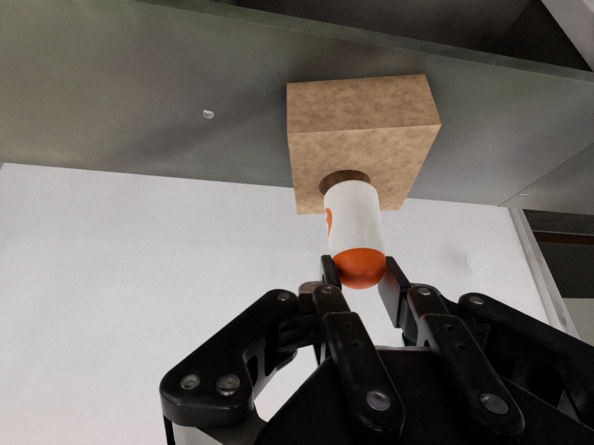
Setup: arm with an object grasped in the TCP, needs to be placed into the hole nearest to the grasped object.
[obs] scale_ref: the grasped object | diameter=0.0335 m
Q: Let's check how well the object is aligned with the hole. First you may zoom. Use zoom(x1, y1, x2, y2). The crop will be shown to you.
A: zoom(240, 130, 450, 340)
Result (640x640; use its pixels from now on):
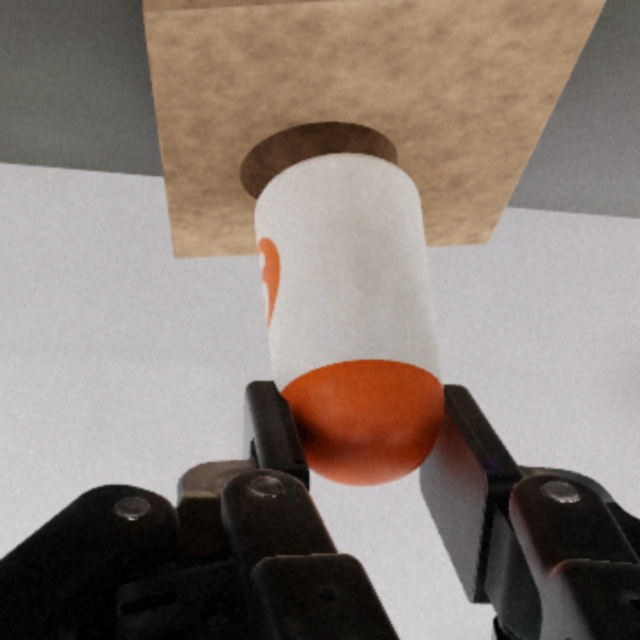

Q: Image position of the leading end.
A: [335, 203]

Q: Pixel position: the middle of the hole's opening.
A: [317, 170]

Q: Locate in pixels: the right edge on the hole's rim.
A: [398, 159]

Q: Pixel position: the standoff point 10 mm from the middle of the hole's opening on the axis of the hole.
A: [322, 208]

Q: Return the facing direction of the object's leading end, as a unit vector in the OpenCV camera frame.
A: [0.01, -0.81, 0.59]

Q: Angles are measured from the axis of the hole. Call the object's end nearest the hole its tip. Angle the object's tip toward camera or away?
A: toward

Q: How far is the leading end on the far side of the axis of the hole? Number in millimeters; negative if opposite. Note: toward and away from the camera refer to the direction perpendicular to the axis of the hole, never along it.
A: -6

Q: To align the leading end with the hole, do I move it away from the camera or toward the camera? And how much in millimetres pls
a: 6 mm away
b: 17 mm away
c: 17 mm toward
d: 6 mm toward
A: a
